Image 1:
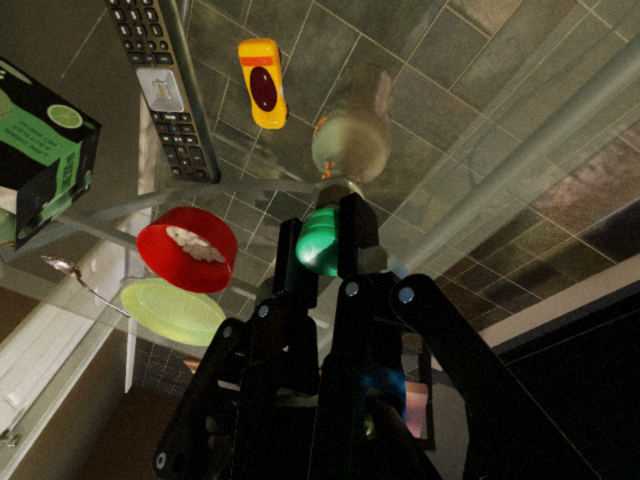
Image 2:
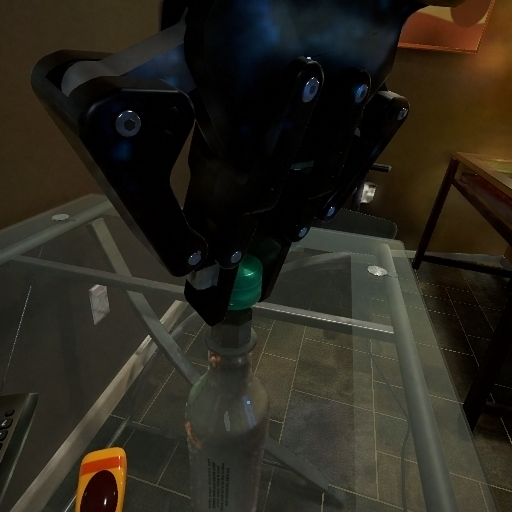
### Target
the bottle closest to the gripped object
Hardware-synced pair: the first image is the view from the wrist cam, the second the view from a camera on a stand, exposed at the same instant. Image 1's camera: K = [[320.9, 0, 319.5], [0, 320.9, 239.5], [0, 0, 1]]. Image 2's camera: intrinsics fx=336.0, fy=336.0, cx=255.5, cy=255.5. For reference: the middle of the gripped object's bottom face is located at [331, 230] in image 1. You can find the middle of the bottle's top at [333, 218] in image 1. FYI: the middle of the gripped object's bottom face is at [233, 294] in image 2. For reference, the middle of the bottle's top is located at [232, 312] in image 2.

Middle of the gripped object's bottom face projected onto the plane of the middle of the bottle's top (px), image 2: [232, 310]
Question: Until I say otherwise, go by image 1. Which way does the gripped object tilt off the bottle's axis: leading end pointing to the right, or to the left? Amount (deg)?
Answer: 0.1 degrees right
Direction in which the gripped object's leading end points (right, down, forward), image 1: [0.18, -0.69, 0.70]
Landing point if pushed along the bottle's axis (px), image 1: [334, 216]
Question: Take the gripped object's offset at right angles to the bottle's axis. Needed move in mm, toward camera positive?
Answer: -1.7 mm
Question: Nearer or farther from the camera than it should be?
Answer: nearer
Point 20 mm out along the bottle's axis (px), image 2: [233, 277]
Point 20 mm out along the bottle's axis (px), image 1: [326, 248]
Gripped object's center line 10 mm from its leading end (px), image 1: [328, 245]
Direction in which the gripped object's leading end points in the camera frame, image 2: [-0.07, 0.88, 0.46]
